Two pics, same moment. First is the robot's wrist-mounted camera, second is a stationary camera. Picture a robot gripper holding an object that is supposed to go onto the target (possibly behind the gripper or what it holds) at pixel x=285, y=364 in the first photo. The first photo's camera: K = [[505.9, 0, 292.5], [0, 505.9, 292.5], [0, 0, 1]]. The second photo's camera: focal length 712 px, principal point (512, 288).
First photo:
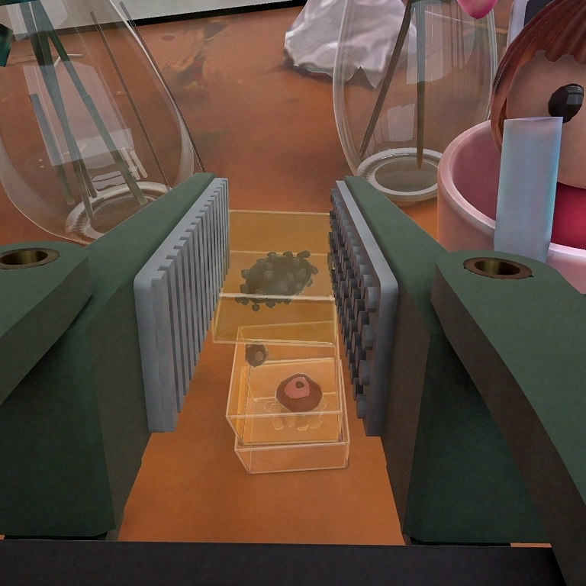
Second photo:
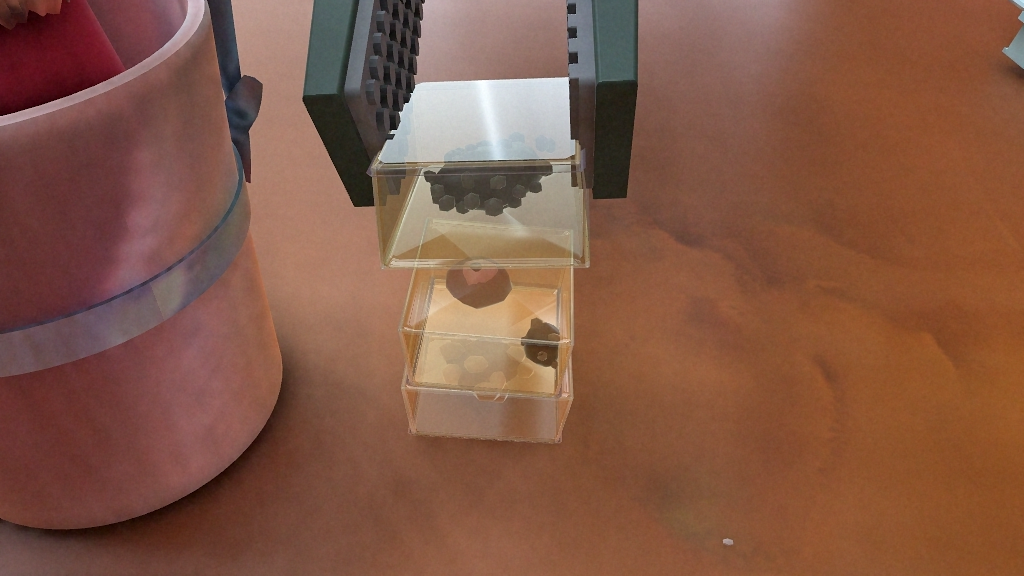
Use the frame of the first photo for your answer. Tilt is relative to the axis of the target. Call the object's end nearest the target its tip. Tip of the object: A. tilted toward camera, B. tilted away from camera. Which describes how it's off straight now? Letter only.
B

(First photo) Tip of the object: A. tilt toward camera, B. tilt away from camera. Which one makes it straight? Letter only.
A

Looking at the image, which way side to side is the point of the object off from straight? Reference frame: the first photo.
Left

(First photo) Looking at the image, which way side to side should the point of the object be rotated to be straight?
Right

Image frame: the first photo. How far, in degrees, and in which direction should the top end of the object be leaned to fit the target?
6° to the left

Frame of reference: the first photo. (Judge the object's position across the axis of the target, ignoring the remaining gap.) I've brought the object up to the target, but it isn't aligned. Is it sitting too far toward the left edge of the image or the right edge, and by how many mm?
The right edge, 1 mm

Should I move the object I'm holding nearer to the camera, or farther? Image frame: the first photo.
I should move it nearer.

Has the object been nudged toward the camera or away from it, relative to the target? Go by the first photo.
Away from it
